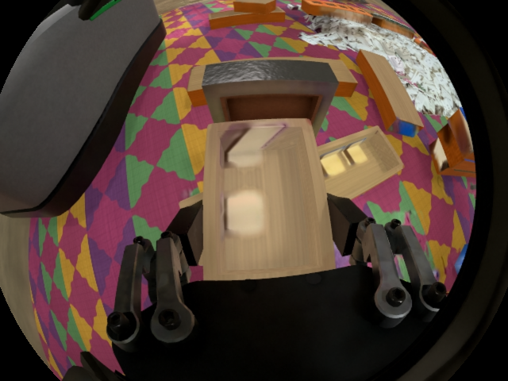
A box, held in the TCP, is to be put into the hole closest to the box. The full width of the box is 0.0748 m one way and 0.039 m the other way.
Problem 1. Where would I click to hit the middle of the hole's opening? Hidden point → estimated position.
[271, 112]
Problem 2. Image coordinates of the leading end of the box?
[259, 134]
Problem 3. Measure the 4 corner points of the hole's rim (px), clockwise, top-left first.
[224, 98], [319, 96], [308, 126], [230, 129]
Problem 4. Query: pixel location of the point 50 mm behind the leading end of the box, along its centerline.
[264, 194]
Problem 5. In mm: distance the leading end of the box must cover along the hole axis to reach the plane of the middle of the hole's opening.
27.9 mm
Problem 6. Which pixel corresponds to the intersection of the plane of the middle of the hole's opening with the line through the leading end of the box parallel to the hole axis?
[257, 109]
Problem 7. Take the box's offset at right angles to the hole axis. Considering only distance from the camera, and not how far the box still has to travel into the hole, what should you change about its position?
Move it farther from the camera
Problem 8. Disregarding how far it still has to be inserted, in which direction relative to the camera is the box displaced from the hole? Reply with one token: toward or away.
toward
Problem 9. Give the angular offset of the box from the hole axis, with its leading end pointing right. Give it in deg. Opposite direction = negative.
0
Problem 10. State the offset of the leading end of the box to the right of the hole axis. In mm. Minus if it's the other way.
-12.4
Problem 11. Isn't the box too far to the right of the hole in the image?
No
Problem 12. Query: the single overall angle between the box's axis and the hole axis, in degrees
0°
